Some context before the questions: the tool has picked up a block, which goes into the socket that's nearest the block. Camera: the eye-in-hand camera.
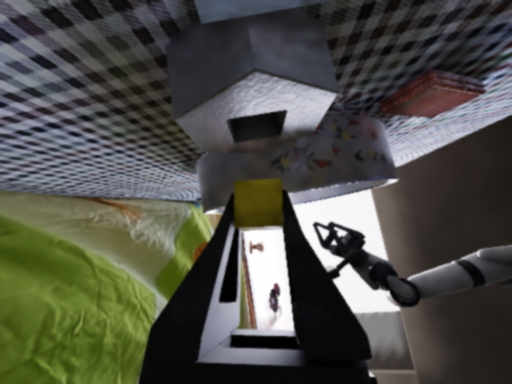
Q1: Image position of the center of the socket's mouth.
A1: x=257, y=128
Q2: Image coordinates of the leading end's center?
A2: x=259, y=185
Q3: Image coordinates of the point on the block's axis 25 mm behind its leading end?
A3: x=260, y=225
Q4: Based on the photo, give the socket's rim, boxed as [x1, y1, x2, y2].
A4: [225, 109, 287, 143]
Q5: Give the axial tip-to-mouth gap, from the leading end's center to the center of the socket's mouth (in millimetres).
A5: 29.6 mm
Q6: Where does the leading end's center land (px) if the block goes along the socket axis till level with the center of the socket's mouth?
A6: x=252, y=142
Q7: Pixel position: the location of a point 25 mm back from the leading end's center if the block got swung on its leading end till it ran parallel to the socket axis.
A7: x=266, y=225
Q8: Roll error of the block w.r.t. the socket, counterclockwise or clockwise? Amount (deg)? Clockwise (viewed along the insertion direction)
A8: Counterclockwise, 5°
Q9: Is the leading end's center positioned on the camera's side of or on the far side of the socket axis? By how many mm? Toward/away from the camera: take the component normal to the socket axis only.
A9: Far side, 18.0 mm
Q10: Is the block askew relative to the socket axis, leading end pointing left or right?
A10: Right
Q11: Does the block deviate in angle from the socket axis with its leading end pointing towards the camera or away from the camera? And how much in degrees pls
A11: Away, 9°
